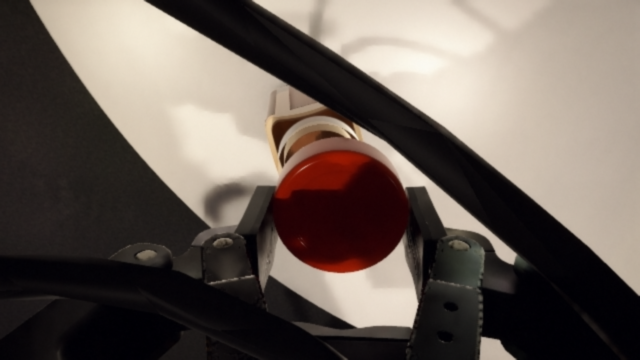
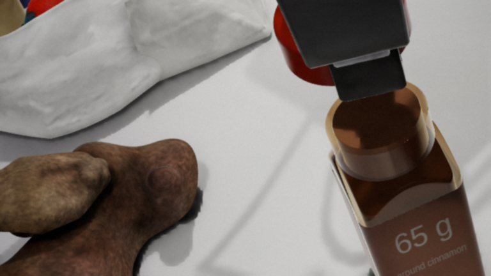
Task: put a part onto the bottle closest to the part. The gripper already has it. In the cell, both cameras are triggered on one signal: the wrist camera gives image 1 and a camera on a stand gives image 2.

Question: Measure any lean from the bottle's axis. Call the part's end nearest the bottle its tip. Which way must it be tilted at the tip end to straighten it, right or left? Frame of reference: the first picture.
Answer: left
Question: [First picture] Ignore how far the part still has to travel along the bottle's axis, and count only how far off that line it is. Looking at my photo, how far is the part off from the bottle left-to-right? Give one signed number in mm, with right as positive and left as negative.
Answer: +3 mm
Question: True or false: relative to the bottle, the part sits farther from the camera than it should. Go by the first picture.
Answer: False
